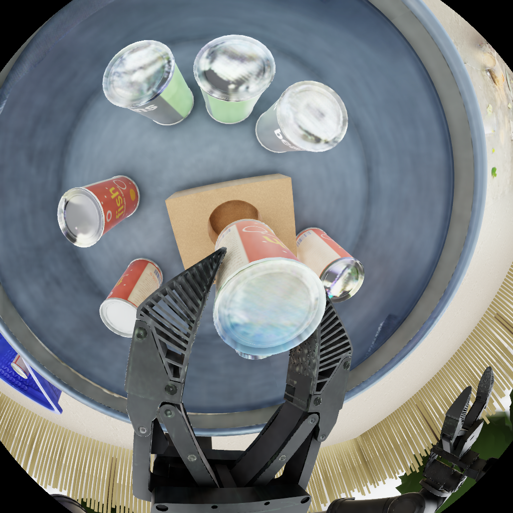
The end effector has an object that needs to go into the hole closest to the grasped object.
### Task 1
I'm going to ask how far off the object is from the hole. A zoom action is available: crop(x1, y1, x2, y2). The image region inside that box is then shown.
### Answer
crop(140, 140, 370, 370)
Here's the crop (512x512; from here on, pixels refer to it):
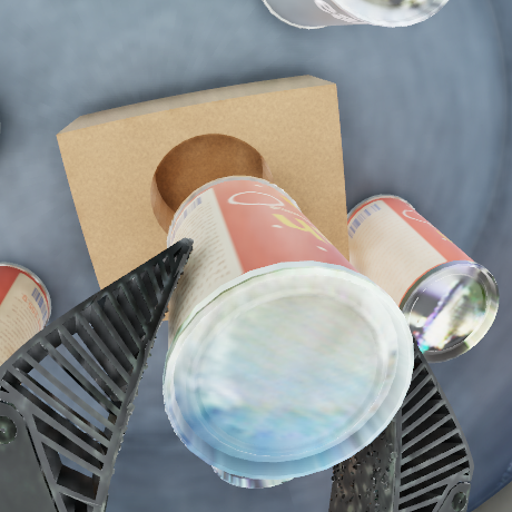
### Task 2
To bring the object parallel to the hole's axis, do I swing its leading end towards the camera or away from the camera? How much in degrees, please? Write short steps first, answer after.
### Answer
If it were straight, the object would be seen about 25° from end-on
It's seen about 20° from end-on
Its rear end leans 25 - 20 = 5° towards the camera, so its leading end points away from the camera
Answer: towards, 5°
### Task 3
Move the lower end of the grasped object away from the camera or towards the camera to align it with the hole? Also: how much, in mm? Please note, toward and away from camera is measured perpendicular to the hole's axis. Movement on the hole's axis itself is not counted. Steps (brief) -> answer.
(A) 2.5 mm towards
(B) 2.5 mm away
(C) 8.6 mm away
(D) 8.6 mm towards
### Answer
Leading end at [238, 245], hole at [212, 195]
Gap along the axis ≈ 35.4 mm
Pushed straight in, it lands at [229, 211]
Its miss has a component of 19.2 px away from the camera
Scale that way ≈ 2.23 px/mm
Offset = 19.2 / 2.23 = 8.6 mm
Answer: D
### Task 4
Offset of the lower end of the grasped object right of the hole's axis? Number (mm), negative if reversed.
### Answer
5.4
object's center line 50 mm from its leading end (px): [262, 306]
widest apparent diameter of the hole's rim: 125 px
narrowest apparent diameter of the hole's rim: 117 px
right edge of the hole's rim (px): [274, 182]
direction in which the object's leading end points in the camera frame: [-0.17, -0.34, 0.92]
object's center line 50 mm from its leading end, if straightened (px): [257, 322]
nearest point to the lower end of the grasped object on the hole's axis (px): [218, 226]
